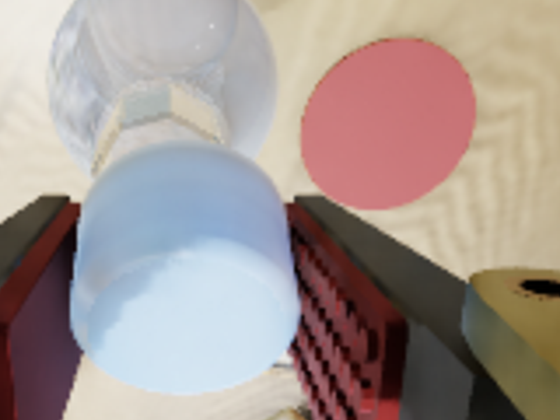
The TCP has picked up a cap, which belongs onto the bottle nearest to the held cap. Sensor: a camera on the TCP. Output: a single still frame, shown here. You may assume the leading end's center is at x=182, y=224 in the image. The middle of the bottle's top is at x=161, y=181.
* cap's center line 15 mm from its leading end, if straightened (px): x=184, y=272
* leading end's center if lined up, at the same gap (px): x=160, y=237

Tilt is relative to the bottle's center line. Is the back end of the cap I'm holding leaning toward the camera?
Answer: No.

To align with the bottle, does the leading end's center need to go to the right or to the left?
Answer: left

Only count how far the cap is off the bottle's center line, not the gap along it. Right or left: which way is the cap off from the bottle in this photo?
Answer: It's off to the right.
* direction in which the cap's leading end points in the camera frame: [-0.02, -0.73, 0.68]
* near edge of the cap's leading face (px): x=183, y=135

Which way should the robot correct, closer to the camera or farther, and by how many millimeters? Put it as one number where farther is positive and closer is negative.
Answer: +2 mm

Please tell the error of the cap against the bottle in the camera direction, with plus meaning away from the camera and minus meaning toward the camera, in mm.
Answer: -2 mm
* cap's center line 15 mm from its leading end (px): x=184, y=292
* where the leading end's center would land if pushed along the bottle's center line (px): x=180, y=169
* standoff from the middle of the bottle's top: 2.3 cm
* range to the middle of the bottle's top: 12.6 cm
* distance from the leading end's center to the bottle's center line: 0.4 cm
